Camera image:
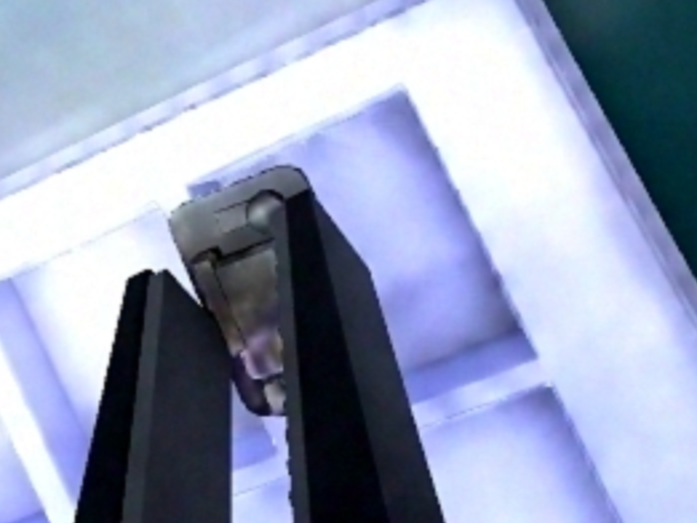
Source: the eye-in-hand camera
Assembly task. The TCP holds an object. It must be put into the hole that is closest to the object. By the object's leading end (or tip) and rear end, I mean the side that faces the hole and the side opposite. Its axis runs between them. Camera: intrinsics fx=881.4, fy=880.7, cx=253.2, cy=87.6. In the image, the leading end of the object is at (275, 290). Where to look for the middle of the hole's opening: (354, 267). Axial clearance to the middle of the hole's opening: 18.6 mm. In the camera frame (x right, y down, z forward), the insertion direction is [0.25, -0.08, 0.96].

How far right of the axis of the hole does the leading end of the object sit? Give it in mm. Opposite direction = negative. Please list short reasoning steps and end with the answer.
Leading end at (275, 290), hole at (354, 267)
Gap along the axis ≈ 18.6 mm
Pushed straight in, it lands at (297, 261)
Its miss has a component of 57.3 px left
Scale that way ≈ 5.21 px/mm
Offset = 57.3 / 5.21 = 11.0 mm
Answer: -11.0
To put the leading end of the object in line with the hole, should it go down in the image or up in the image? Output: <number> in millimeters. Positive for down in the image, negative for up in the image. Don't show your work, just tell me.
0.3
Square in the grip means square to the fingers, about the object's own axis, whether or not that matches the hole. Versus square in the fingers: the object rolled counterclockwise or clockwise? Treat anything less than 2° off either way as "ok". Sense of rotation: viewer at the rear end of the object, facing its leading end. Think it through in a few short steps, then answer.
Across its leading end, its midline runs from (229, 184) to (320, 397)
Square in the fingers, that would run from (220, 188) to (329, 394)
So it's rolled about 5° clockwise
Answer: Clockwise
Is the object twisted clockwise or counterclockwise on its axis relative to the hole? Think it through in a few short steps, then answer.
Across its leading end, its midline runs from (229, 184) to (320, 397)
Matched to the hole, that would run from (223, 186) to (326, 395)
So it's rolled about 4° clockwise
Answer: Clockwise
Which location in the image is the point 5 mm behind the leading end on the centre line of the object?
(268, 300)
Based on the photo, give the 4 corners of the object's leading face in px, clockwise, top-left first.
(163, 210), (299, 156), (391, 374), (251, 419)
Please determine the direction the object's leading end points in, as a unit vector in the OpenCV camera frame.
[0.23, -0.10, 0.97]
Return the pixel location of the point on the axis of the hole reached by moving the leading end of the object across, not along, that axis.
(338, 298)
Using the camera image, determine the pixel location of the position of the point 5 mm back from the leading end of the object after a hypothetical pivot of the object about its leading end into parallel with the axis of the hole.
(268, 299)
